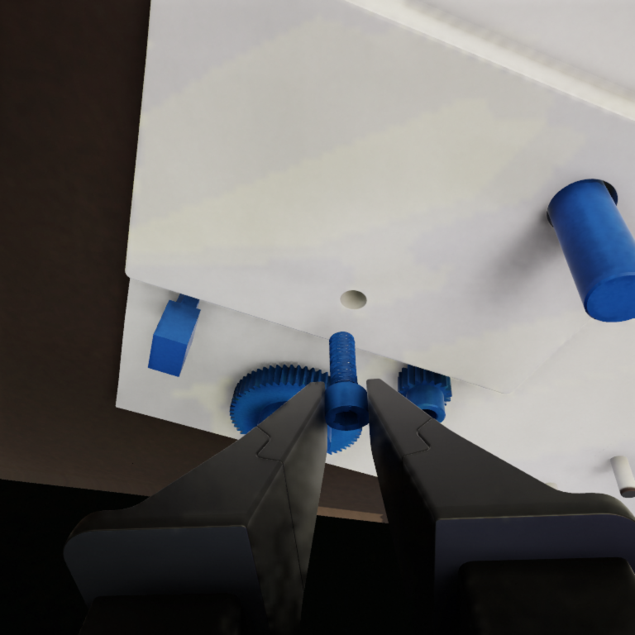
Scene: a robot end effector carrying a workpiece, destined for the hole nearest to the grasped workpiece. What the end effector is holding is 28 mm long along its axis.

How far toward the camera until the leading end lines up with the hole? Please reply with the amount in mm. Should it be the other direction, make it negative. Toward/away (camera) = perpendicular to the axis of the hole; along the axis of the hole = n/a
-3.7

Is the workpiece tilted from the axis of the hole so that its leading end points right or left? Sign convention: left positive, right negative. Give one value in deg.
+7

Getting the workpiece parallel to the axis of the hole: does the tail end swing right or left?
left

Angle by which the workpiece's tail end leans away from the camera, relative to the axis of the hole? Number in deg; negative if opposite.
0
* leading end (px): (341, 340)
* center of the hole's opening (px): (353, 300)
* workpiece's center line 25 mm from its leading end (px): (346, 409)
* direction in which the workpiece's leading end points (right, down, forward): [-0.02, -0.72, 0.69]
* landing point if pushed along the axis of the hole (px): (346, 291)
